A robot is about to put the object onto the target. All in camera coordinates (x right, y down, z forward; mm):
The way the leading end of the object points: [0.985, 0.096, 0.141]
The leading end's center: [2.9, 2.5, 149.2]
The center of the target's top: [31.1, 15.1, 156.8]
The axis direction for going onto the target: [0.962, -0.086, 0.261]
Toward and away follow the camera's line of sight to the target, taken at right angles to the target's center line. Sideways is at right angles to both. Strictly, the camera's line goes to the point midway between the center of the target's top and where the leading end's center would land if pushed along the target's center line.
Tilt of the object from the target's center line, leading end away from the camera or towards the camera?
towards
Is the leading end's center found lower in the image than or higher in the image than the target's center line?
higher
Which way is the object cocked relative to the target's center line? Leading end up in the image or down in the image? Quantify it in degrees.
down, 11 degrees
